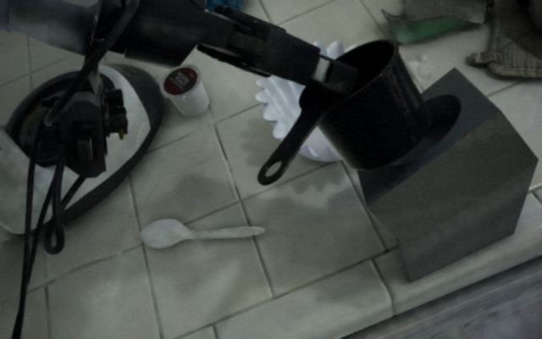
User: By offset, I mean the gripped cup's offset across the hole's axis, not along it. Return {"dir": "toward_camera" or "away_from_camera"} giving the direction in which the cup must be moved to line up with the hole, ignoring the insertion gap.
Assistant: {"dir": "away_from_camera"}

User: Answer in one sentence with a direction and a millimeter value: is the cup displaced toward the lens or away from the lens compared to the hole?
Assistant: It is displaced 15.9 mm toward the lens.

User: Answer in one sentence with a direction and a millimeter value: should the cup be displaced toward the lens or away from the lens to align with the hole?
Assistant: It should be displaced 15.9 mm away from the lens.

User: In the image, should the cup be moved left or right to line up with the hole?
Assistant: Right

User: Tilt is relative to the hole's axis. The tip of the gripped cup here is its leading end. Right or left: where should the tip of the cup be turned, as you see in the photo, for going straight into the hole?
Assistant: right

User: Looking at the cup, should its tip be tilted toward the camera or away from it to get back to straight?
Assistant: toward

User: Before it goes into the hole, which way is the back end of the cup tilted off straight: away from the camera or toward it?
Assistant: The back end is tilted 5° toward the camera.
